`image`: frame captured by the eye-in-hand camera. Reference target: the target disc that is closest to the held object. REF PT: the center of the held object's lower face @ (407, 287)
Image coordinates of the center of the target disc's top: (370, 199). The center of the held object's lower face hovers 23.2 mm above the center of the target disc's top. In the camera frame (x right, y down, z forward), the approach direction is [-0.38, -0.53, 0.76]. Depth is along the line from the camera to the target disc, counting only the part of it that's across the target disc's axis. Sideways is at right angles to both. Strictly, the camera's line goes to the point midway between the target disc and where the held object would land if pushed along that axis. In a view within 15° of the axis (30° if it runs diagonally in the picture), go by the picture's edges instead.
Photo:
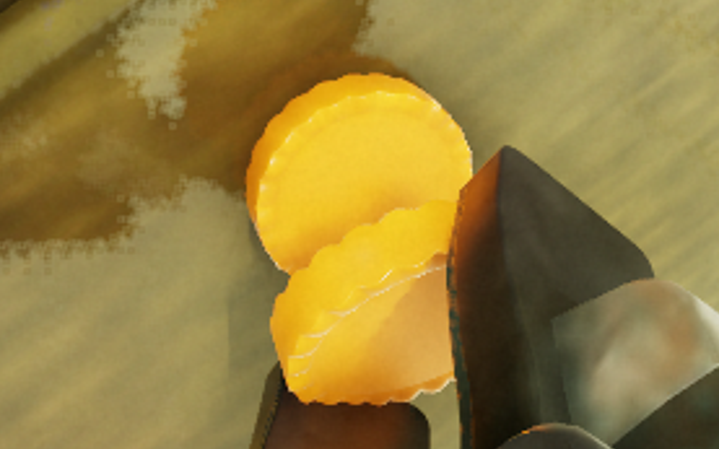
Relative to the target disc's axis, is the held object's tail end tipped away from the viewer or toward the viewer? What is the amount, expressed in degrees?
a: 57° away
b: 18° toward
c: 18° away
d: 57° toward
c

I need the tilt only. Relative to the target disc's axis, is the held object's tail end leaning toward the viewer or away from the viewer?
away

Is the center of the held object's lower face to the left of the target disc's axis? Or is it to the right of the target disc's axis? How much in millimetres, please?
left, 2.1 mm

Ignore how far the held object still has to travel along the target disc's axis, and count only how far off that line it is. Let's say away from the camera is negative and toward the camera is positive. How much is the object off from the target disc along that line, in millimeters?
+4.1 mm

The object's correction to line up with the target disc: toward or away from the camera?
Away
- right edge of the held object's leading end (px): (534, 225)
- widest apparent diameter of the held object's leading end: 284 px
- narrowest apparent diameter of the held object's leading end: 136 px
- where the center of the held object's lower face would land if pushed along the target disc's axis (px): (343, 187)
